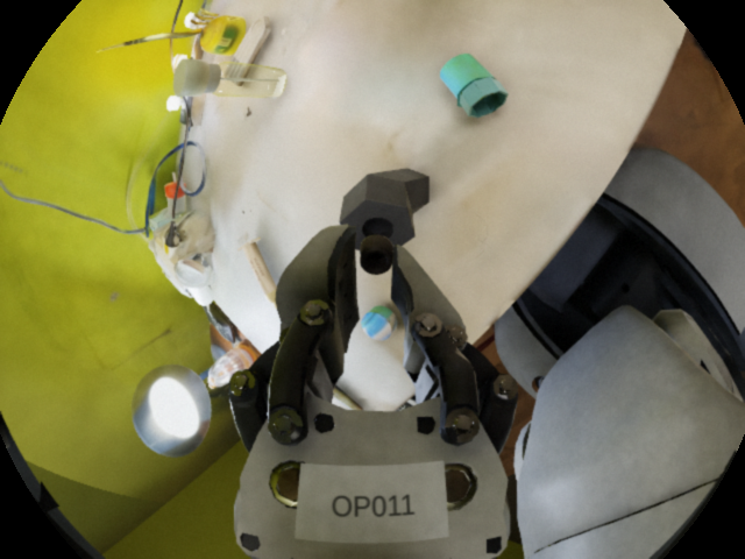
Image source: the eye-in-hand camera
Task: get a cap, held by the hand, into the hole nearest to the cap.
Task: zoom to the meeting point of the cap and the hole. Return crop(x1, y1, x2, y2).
crop(320, 180, 440, 300)
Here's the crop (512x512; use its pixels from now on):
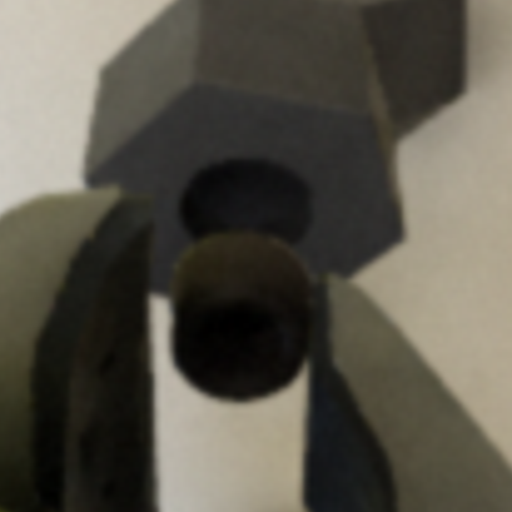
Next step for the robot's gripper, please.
Swing the cap's back end 13° away from the camera, pivoting on its leading end. Move the cap 0.6 mm right and 3.4 mm away from the camera. Then push it straight in.
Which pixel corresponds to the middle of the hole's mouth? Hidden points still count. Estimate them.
(247, 210)
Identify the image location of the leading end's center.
(240, 292)
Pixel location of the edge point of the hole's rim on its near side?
(248, 158)
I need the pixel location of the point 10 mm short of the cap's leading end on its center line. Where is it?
(239, 342)
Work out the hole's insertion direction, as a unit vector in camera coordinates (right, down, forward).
[0.03, -0.78, 0.62]
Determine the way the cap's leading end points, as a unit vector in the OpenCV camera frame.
[0.03, -0.63, 0.78]
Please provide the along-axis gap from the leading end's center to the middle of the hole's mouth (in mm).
17.9 mm
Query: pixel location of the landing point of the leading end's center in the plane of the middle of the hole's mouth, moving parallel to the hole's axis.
(242, 190)
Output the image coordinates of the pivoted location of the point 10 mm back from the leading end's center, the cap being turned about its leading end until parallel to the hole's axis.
(239, 357)
